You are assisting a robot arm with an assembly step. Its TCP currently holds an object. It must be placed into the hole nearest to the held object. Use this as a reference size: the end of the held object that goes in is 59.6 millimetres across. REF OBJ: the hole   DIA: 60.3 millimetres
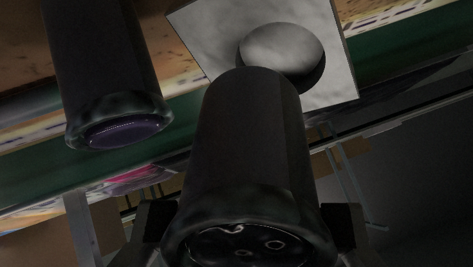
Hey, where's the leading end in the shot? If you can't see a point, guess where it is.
x=251, y=106
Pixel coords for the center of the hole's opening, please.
x=279, y=64
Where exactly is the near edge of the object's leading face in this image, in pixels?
x=254, y=64
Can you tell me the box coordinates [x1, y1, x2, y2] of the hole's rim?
[235, 21, 325, 98]
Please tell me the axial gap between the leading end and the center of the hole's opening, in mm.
35.4
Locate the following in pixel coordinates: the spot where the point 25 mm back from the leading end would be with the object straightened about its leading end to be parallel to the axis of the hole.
x=246, y=135
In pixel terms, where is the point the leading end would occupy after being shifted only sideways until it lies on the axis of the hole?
x=276, y=98
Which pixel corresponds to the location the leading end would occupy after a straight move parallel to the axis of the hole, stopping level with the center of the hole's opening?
x=256, y=72
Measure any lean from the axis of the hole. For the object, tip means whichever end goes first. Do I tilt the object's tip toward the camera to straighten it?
Yes.
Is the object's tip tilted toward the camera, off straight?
No.
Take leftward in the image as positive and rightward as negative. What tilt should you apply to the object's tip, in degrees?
-5°
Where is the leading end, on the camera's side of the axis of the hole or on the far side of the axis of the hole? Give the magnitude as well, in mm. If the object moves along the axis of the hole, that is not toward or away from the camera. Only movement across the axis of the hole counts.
8.6 mm to the far side
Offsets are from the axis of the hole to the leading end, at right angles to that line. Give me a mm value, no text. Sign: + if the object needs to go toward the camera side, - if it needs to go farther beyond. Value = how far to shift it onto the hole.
8.6
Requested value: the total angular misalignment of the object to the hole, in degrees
7
